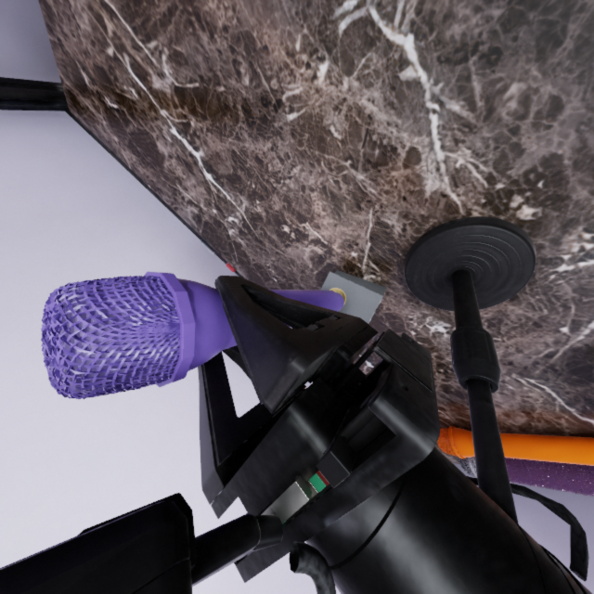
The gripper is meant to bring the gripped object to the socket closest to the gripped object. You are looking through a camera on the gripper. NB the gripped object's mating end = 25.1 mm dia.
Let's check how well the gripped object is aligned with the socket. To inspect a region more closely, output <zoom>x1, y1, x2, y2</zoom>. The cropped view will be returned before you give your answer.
<zoom>290, 260, 390, 360</zoom>
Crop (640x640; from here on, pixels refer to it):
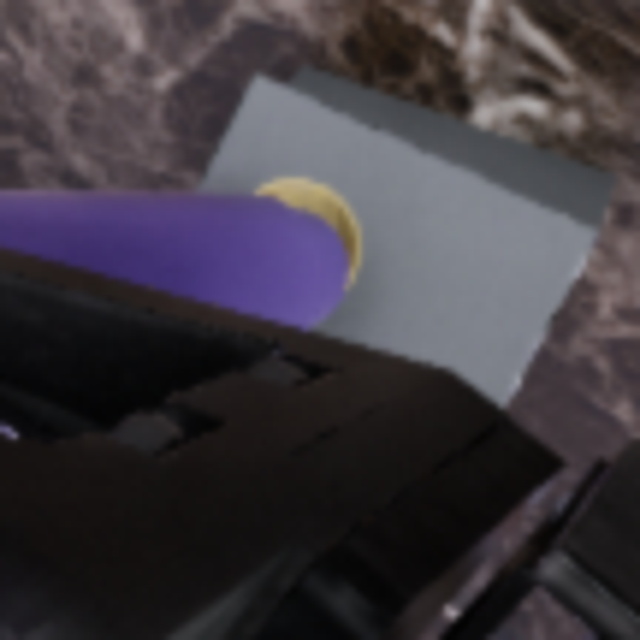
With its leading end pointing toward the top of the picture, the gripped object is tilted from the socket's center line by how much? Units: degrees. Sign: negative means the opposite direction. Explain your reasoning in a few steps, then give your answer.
Leading end at [292, 268]
30 mm back along its center line: [228, 277]
If it were straight, that would be at [257, 260]
The difference has a component of 16.6 px toward the bottom of the picture
At about 5.48 px/mm, that's 16.6 / 5.48 = 3.0 mm
Its back end leans asin(3.0 / 30) = 6° that way, so its leading end points toward the top of the picture
=> 6
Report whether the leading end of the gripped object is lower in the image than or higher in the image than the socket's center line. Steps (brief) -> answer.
Leading end at [292, 268], socket at [291, 247]
Gap along the axis ≈ 6.9 mm
Pushed straight in, it lands at [299, 269]
Its miss has a component of 21.9 px toward the bottom of the picture
Scale that way ≈ 4.79 px/mm
Offset = 21.9 / 4.79 = 4.6 mm
=> Lower
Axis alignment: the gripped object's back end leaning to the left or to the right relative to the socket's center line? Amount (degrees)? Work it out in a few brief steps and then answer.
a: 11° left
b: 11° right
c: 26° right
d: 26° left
Leading end at [292, 268]
30 mm back along its center line: [228, 277]
If it were straight, that would be at [257, 260]
The difference has a component of 29.9 px to the left
At about 5.38 px/mm, that's 29.9 / 5.38 = 5.6 mm
Its back end leans asin(5.6 / 30) = 11° that way, so its leading end points to the right
=> a
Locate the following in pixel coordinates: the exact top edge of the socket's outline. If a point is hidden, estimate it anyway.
[290, 184]
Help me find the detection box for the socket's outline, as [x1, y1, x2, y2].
[229, 185, 355, 311]
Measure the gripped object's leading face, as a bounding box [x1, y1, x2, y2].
[237, 207, 350, 328]
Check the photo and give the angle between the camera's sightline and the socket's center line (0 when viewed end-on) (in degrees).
13°
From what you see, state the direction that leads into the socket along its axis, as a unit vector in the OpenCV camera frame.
[0.39, 0.07, 0.92]
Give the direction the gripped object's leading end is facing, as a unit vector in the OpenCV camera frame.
[0.55, -0.04, 0.83]
